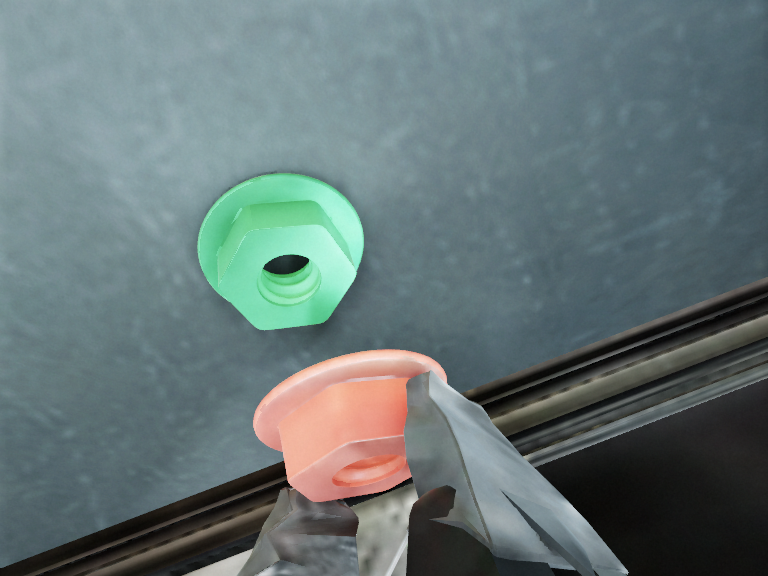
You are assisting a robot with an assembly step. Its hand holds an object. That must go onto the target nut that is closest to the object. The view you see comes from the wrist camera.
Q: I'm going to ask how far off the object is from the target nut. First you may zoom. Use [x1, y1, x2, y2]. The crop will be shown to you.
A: [50, 106, 520, 576]
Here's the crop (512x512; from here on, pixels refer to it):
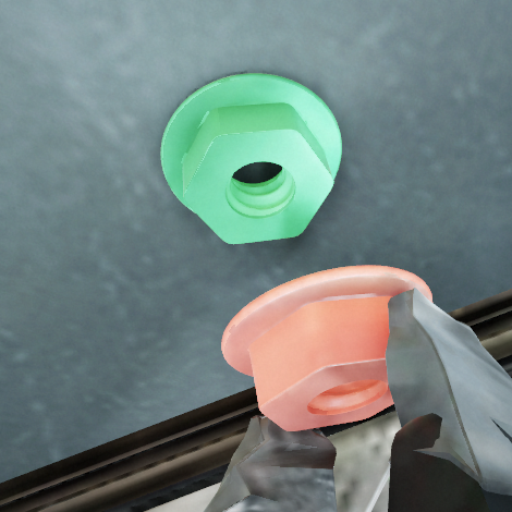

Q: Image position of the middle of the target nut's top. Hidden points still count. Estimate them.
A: [261, 191]

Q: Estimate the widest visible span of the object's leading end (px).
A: 215 px

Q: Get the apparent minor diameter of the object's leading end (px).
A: 95 px

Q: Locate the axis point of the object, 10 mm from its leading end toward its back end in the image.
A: [343, 380]

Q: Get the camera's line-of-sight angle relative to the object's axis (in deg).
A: 64°

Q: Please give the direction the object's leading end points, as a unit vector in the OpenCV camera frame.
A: [-0.26, -0.77, 0.58]

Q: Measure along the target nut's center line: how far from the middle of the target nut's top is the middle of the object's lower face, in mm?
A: 23.1 mm

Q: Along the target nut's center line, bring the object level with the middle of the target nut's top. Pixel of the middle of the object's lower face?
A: [305, 232]

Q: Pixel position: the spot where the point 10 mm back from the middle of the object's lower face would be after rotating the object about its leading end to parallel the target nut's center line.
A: [341, 371]

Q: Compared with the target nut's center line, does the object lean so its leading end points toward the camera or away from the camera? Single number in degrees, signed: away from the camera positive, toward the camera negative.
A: -16

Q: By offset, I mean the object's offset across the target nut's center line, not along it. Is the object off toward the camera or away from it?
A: away

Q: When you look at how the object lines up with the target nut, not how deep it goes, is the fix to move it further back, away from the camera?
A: No

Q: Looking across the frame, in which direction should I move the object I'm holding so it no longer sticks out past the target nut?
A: To the left.

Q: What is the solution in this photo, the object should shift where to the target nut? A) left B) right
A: A

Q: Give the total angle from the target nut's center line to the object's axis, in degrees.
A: 16°
